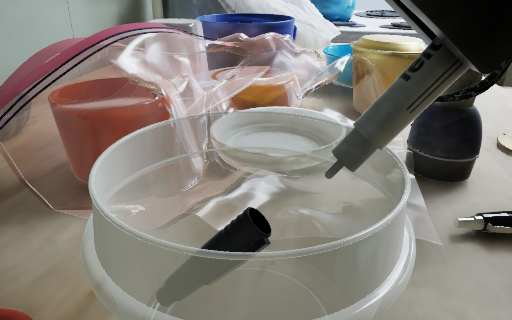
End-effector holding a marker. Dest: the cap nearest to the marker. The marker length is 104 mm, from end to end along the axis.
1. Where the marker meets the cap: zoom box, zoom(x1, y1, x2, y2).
zoom(230, 40, 480, 290)
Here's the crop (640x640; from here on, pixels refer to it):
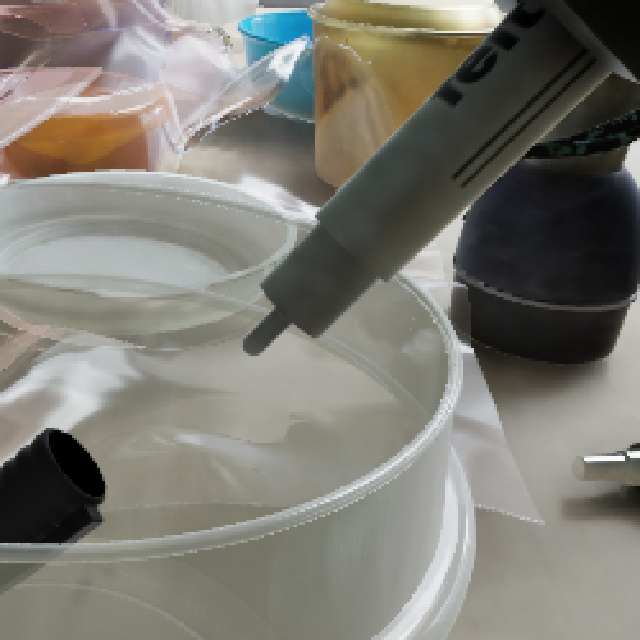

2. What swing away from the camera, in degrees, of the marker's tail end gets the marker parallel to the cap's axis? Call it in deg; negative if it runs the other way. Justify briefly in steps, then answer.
If it were straight, the marker would be seen about 79° from end-on
It's seen about 77° from end-on
Its tail end leans 79 - 77 = 2° closer to the camera, so its leading end points farther from the camera
Answer: +2

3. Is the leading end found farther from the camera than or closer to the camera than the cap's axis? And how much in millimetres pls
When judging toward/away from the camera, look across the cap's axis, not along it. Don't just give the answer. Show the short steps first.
Leading end at x=245, y=353, cap at x=76, y=463
Gap along the axis ≈ 28.4 mm
Pushed straight in, it lands at x=70, y=491
Its miss has a component of 22.6 px closer to the camera
Scale that way ≈ 3.05 px/mm
Offset = 22.6 / 3.05 = 7.4 mm
Answer: Closer, 7.4 mm

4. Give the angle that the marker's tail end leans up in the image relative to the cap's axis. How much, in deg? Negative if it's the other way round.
+6
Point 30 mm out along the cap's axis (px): x=251, y=322
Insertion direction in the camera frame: [-0.72, 0.63, 0.29]
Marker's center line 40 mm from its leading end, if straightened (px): x=541, y=118
